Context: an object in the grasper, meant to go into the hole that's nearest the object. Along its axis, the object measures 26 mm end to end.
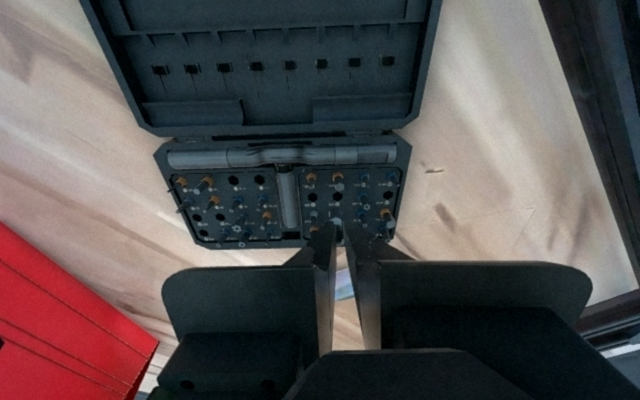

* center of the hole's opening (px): x=337, y=196
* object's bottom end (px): x=334, y=211
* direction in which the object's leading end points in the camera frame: [-0.02, -0.57, 0.82]
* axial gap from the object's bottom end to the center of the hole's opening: 25 mm
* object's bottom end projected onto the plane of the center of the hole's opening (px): x=332, y=191
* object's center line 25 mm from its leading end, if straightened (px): x=337, y=239
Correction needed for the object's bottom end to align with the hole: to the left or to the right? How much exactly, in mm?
right, 3 mm
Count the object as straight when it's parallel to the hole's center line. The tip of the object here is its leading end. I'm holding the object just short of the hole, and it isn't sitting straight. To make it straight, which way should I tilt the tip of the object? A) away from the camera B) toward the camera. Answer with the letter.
A
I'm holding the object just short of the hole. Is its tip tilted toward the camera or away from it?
Toward the camera.
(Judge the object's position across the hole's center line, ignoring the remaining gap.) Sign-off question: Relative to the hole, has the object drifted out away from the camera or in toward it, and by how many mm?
In toward the camera, 5 mm
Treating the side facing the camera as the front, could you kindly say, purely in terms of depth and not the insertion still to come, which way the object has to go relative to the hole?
Toward the back
